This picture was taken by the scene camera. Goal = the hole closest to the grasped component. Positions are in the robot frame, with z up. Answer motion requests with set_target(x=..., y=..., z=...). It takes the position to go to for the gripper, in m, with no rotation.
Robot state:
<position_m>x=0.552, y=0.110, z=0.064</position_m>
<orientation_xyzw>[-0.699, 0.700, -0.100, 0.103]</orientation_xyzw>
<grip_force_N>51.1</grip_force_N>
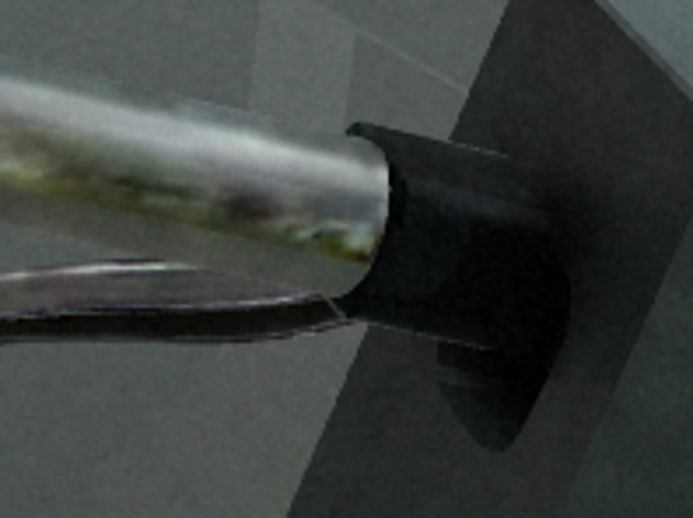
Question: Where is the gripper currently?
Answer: x=0.552, y=0.110, z=0.064
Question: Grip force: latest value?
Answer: 51.1 N
